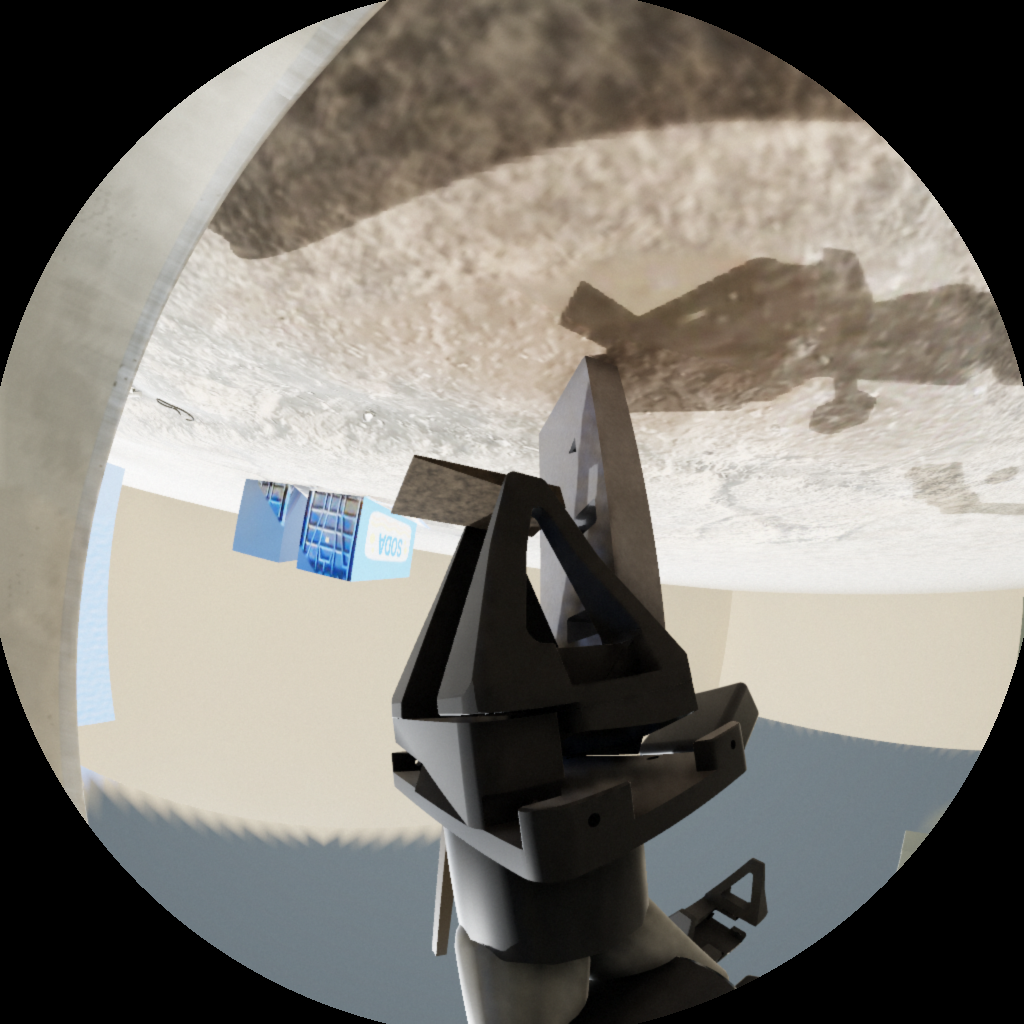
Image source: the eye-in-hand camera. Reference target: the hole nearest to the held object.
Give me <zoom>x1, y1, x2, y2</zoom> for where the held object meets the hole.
<zoom>350, 370, 700, 720</zoom>
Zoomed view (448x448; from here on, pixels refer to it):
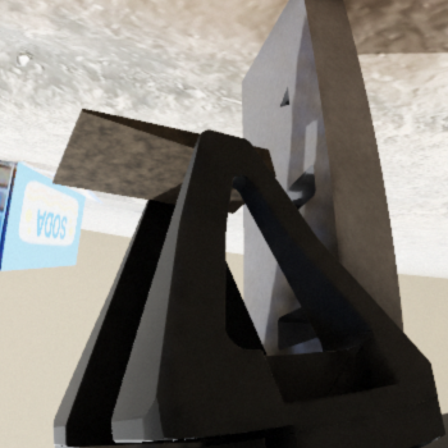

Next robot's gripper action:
Swing the held object's tail end 13 degrees away from the camera, pivoting on its leading end. Twist it 4 degrees clockwise, as seen from its tail end. Shift the held object 2.3 mm down in the image and 0.5 mm towards the camera. Then push it straight in.

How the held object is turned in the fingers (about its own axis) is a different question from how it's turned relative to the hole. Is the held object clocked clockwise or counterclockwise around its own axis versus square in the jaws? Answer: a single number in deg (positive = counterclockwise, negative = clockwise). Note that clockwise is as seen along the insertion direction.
0
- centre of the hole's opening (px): [293, 198]
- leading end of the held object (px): [251, 183]
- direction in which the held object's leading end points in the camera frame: [0.88, 0.15, 0.46]
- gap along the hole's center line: 14.5 mm
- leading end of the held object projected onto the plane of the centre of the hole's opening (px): [293, 191]
